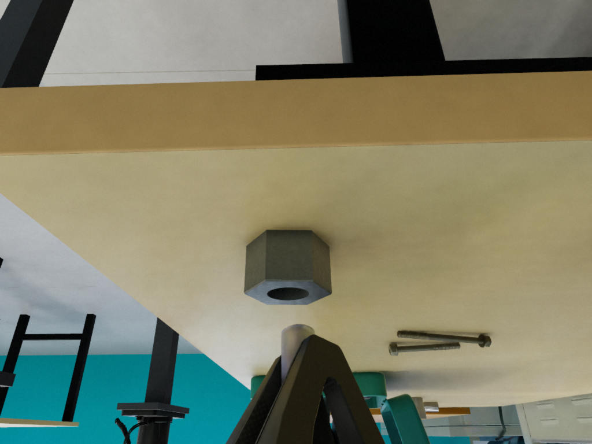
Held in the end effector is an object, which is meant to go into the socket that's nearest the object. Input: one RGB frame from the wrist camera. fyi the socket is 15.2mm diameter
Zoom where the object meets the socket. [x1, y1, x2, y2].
[230, 260, 350, 380]
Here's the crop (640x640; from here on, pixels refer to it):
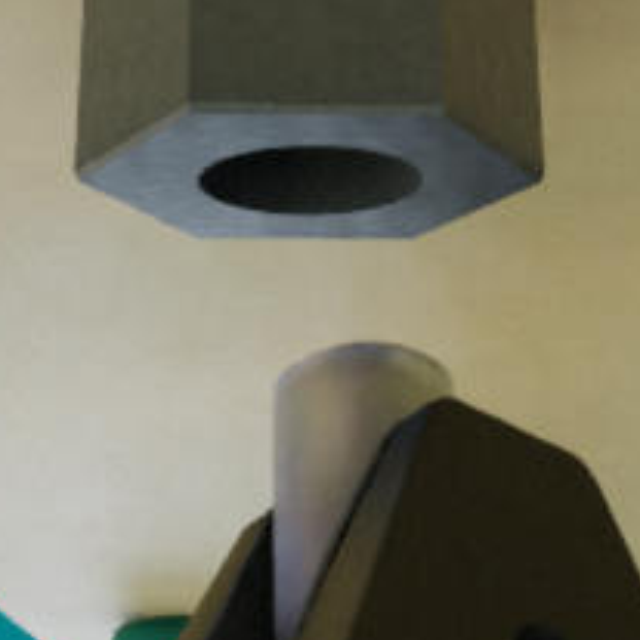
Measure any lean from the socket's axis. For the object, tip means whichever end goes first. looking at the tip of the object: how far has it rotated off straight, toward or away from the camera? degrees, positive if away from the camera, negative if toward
+17°
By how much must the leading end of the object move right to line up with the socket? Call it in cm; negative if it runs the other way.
-0.34
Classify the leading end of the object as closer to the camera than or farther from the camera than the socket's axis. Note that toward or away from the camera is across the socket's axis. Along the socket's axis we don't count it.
farther
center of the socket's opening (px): [310, 181]
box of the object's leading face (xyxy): [272, 336, 453, 429]
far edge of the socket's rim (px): [311, 215]
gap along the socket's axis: 1.25 cm
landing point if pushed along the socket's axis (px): [360, 202]
